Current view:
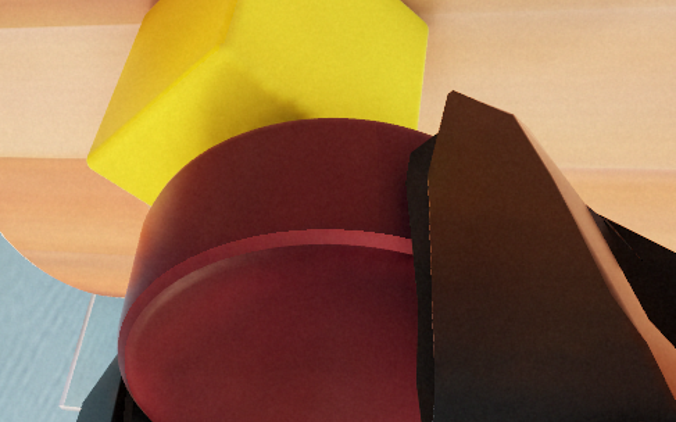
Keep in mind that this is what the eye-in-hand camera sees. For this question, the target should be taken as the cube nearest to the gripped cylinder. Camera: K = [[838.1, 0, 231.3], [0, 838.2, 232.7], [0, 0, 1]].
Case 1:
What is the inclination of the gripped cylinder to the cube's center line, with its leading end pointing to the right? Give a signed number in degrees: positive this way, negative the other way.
-5.6

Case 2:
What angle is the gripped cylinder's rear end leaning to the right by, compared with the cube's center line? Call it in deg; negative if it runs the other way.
5.6

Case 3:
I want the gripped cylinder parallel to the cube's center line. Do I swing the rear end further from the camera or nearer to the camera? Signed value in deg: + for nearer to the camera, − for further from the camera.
-9.6

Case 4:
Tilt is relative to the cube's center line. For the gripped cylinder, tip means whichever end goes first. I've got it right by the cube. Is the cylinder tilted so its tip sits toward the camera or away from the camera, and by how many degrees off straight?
Tip away from the camera, 9.6°

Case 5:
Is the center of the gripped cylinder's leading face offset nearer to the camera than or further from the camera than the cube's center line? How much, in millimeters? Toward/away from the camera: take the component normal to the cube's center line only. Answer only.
Nearer, 2.2 mm

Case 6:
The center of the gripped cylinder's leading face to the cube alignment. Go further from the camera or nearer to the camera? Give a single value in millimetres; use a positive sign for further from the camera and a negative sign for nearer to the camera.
2.2
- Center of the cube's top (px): [239, 179]
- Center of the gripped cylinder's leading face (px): [331, 262]
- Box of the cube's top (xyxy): [79, 47, 414, 273]
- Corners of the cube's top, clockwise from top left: [79, 165], [219, 47], [414, 193], [253, 273]
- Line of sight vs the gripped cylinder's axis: 47.4 degrees
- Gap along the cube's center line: 10.4 mm
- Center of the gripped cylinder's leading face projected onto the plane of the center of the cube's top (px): [343, 190]
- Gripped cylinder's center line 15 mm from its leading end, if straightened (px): [310, 385]
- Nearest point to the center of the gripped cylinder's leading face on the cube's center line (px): [220, 249]
